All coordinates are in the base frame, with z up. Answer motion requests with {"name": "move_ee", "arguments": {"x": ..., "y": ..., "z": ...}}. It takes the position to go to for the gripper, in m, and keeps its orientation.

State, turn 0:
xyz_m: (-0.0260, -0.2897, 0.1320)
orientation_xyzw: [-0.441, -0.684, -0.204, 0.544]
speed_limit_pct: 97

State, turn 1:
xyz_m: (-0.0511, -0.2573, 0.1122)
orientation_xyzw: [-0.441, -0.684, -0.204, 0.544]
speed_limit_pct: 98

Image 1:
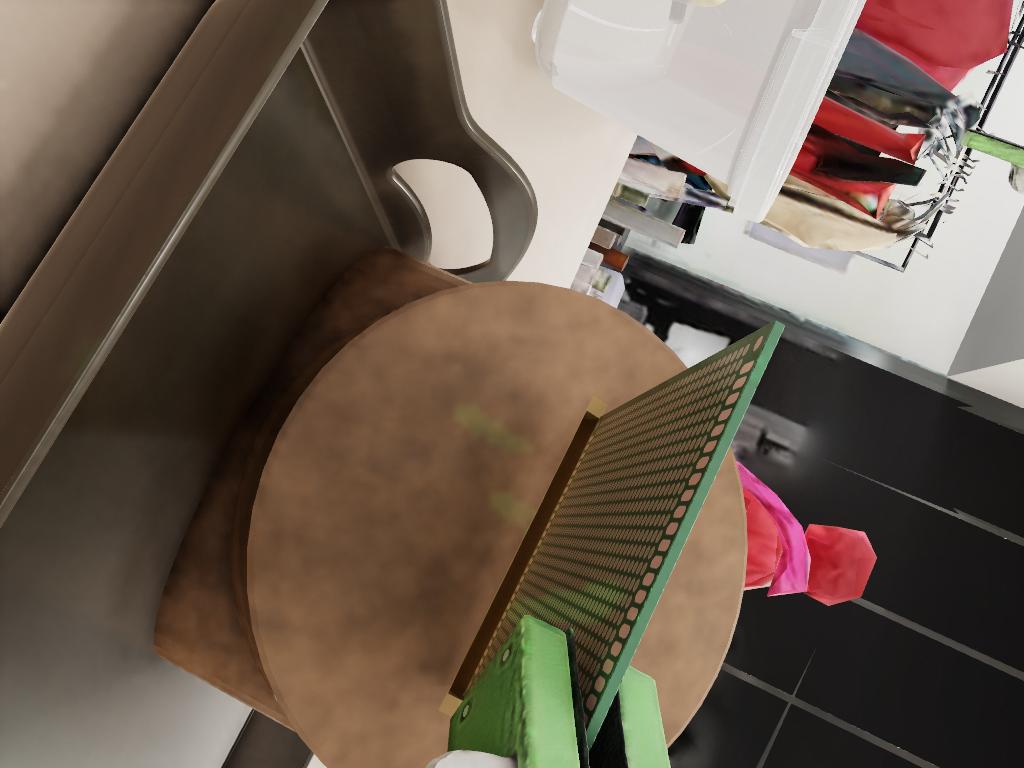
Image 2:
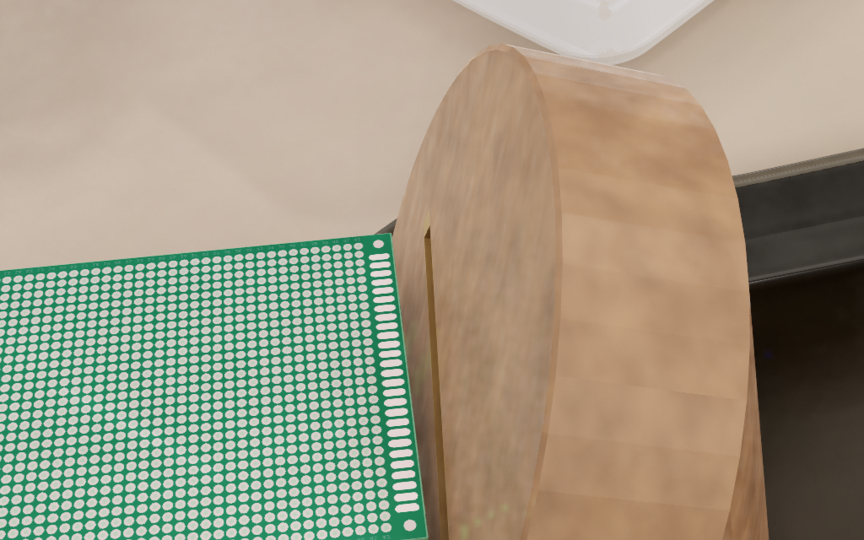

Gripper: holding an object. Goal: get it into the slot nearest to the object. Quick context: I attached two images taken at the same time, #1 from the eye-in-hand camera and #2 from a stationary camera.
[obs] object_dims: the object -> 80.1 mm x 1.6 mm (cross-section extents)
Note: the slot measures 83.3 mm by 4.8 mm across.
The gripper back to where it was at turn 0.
{"name": "move_ee", "arguments": {"x": -0.0260, "y": -0.2897, "z": 0.1320}}
